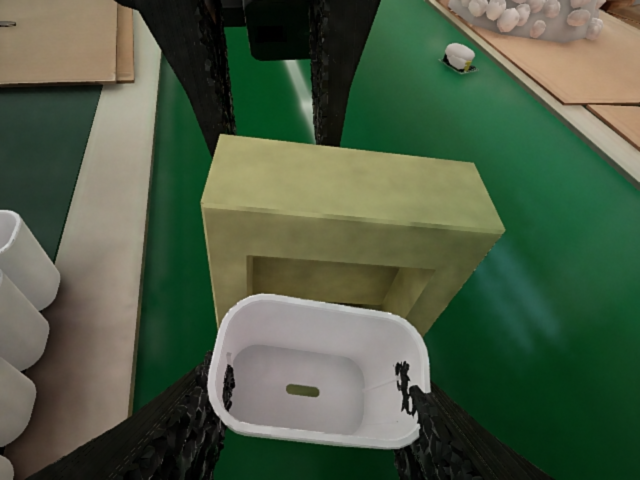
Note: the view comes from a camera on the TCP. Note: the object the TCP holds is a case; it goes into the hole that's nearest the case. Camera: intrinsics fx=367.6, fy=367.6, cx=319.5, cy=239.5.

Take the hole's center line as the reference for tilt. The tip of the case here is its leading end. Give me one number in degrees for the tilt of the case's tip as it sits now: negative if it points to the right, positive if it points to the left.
-7°

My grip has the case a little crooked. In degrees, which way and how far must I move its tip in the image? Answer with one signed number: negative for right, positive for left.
7°

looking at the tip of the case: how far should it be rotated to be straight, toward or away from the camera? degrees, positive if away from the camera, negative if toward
+11°

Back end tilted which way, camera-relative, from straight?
Away from the camera.

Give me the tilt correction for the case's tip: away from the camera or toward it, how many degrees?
Away from the camera, 11°

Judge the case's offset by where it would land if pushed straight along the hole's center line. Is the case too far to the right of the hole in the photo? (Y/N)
N

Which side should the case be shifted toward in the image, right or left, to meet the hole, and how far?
Right, 4.3 mm

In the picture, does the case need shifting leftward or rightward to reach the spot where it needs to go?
It needs shifting rightward.

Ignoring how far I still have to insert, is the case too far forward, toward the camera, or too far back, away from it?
It's too far forward.

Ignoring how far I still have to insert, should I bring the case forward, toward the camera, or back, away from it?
I should bring it back.

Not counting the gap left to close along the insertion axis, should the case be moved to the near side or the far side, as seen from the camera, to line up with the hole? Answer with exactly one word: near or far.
far
